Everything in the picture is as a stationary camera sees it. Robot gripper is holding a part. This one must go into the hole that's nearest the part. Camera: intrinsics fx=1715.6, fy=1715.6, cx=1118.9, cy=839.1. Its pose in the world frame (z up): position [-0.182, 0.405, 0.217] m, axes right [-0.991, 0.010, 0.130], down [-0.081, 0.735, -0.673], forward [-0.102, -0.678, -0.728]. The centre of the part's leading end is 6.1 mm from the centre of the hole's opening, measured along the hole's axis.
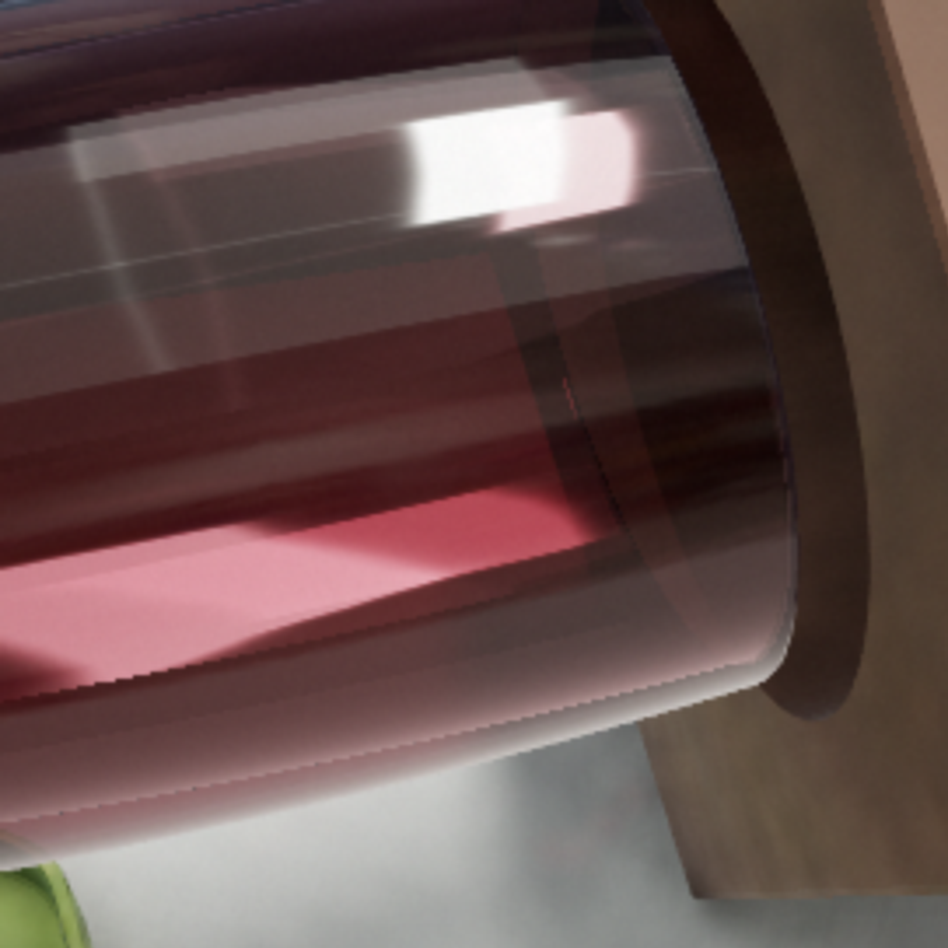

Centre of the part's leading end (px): (643, 335)
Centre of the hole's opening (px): (715, 363)
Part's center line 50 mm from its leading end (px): (123, 441)
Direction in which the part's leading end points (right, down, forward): [0.84, -0.32, 0.44]
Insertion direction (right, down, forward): [0.86, -0.29, 0.42]
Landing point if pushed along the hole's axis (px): (699, 326)
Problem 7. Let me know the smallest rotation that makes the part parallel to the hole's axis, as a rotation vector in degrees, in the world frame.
[0, 0, -2]
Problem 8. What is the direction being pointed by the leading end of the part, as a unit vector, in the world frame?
[-0.85, -0.53, 0.01]
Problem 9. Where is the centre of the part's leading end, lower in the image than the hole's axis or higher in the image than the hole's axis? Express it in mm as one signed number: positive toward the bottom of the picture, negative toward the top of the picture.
-4.0
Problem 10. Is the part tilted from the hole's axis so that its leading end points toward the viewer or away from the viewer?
Away
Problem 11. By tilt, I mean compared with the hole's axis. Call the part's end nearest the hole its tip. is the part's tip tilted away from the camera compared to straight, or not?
yes
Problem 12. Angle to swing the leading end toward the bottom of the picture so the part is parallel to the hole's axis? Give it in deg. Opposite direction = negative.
+2
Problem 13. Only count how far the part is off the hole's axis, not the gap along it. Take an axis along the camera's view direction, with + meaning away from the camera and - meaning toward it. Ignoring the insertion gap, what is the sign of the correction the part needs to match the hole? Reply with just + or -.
-
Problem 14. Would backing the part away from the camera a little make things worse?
Yes
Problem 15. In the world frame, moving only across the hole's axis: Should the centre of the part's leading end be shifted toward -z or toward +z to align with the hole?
-z
